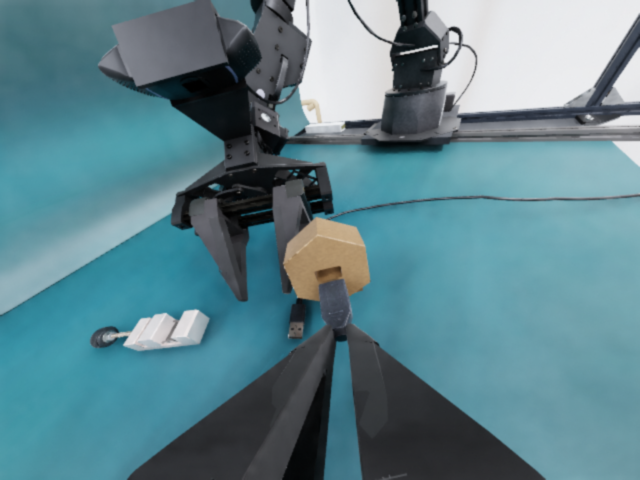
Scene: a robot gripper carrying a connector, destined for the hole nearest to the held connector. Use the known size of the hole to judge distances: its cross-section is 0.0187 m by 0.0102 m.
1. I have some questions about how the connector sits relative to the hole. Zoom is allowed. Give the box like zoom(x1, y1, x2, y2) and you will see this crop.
zoom(280, 250, 390, 360)
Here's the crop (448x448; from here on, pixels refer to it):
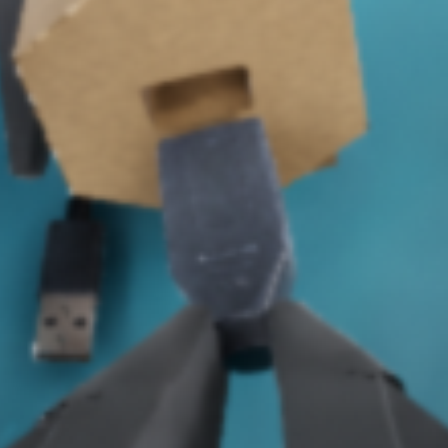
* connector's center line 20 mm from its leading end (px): (232, 256)
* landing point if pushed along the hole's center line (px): (208, 108)
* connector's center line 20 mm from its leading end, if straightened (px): (227, 242)
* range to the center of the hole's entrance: 13.3 cm
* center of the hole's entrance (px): (198, 98)

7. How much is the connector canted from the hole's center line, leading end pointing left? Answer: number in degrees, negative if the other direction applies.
1

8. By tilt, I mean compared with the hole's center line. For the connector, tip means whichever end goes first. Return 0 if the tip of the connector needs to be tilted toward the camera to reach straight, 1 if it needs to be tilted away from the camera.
1

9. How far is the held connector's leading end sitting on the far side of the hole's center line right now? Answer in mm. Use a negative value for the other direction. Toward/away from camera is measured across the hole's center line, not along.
2

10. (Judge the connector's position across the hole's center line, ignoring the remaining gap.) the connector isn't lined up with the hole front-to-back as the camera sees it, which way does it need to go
forward, toward the camera
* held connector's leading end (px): (212, 142)
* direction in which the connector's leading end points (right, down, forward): [-0.09, -0.62, 0.78]
